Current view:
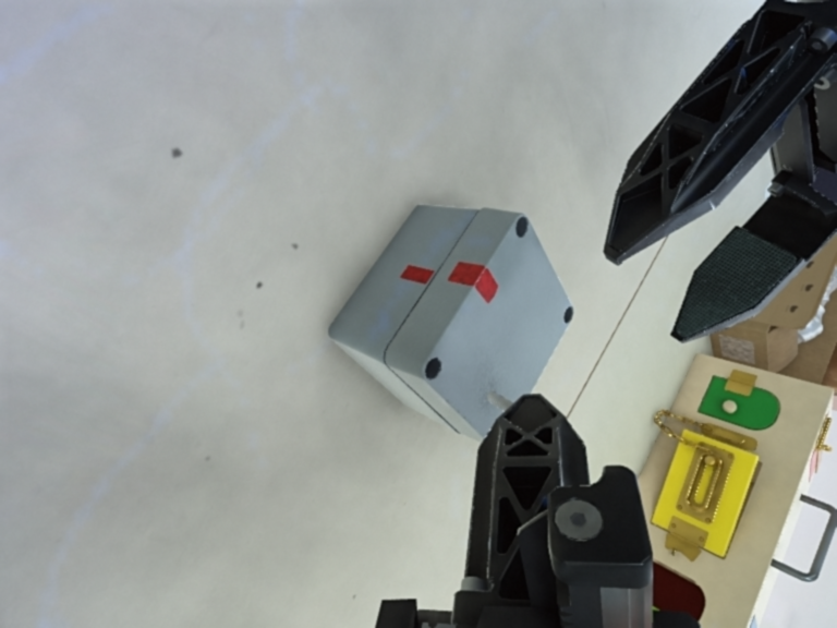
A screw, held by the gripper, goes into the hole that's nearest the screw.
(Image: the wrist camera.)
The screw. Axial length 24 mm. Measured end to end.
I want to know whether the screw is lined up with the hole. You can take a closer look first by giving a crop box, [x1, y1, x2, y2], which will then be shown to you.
[400, 300, 540, 440]
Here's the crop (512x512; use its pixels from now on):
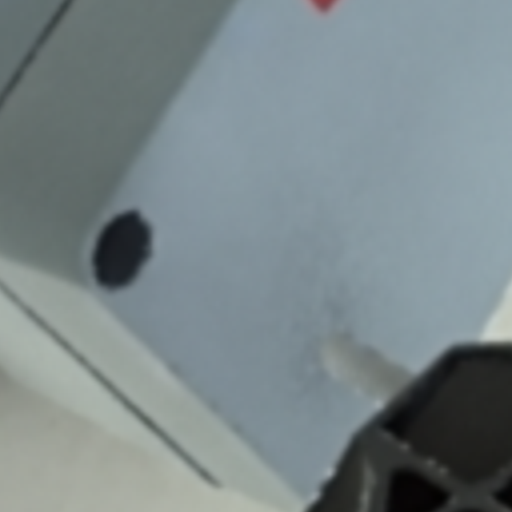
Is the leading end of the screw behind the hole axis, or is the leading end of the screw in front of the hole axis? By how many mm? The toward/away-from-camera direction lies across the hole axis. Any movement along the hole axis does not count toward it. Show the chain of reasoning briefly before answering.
Leading end at (334, 349), hole at (123, 251)
Gap along the axis ≈ 20.5 mm
Pushed straight in, it lands at (175, 283)
Its miss has a component of 59.9 px away from the viewer
Scale that way ≈ 6.23 px/mm
Offset = 59.9 / 6.23 = 9.6 mm
So: 9.6 mm behind
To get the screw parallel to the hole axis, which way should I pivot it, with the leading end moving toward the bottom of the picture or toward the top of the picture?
down
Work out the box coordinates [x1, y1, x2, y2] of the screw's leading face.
[316, 328, 351, 369]
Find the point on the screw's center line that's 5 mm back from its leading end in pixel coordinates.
(369, 372)
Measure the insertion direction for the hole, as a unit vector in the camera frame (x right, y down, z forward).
[-0.70, -0.22, 0.68]
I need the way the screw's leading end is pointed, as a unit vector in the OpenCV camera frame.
[-0.54, -0.31, 0.78]
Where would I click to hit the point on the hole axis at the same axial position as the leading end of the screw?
(284, 317)
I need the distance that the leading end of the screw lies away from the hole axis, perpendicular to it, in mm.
9.7
